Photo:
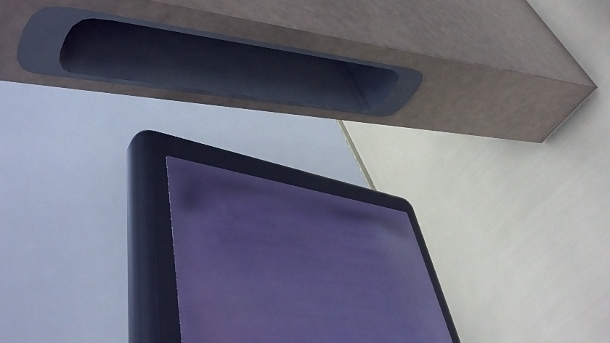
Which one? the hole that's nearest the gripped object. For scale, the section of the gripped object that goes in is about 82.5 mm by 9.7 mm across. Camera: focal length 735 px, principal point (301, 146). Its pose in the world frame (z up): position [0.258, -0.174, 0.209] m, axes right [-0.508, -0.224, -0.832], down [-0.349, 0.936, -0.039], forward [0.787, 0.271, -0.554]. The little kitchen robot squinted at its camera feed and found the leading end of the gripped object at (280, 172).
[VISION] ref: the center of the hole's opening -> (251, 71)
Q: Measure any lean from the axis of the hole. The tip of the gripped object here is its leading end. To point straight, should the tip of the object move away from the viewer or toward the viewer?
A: toward
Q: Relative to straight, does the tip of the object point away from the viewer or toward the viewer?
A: away
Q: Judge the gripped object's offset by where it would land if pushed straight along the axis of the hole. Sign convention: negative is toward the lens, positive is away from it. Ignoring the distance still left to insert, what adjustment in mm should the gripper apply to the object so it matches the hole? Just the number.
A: -29.5
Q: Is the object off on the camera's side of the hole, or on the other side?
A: the other side
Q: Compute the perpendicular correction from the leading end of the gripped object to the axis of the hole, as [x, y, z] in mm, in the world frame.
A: [-11.5, -21.9, 16.5]
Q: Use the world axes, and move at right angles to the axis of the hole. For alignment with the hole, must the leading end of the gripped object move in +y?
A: no
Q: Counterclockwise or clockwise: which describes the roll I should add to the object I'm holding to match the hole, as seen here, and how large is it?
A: Counterclockwise, 2°.
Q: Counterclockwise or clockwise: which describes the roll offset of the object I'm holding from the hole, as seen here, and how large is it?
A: Clockwise, 2°.
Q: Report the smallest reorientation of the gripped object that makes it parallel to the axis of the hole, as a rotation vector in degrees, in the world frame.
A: [-5, -10, -1]
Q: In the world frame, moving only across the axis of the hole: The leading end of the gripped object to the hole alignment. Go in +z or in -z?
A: +z
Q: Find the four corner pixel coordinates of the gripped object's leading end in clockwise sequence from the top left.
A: (139, 122), (409, 195), (392, 212), (126, 145)
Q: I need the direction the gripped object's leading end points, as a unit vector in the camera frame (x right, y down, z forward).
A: [-0.17, -0.72, 0.68]
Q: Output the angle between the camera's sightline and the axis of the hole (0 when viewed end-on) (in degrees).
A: 48°
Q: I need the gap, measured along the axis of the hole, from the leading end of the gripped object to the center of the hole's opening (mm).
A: 9.7 mm
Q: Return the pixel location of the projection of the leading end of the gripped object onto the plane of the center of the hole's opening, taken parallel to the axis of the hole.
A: (268, 144)
